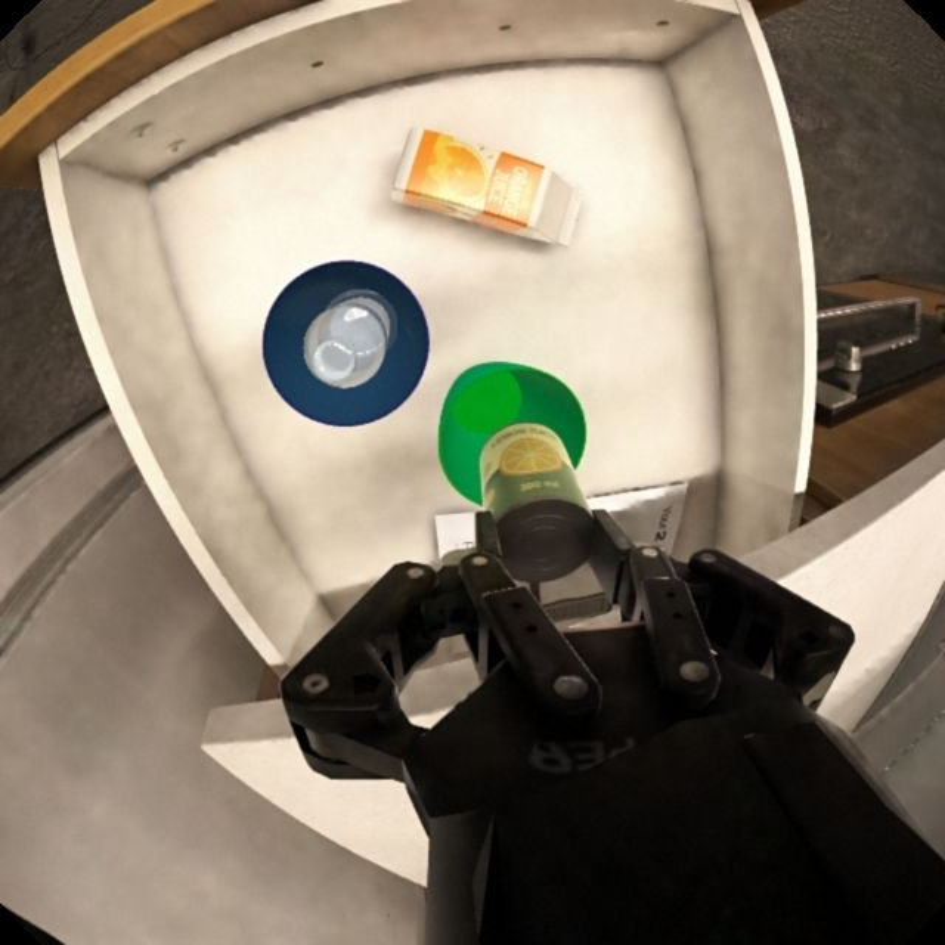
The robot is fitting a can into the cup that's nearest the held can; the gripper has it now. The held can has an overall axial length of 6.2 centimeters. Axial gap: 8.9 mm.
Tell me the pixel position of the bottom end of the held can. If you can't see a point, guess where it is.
(522, 459)

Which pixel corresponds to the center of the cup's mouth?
(515, 443)

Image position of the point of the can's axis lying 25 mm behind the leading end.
(529, 488)

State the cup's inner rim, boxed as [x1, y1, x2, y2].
[441, 370, 584, 507]

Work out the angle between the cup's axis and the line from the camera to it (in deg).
26

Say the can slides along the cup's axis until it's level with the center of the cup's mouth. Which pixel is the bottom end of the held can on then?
(518, 452)

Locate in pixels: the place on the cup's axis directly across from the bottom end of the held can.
(519, 449)

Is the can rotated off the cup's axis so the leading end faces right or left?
Right

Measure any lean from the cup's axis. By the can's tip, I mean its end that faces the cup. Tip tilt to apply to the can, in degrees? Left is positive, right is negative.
+7°

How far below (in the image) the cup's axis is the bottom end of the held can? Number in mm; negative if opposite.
5.2

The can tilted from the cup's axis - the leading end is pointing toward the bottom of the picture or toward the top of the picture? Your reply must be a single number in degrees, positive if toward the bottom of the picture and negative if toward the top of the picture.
-7

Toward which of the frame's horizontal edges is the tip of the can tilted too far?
Toward the top edge
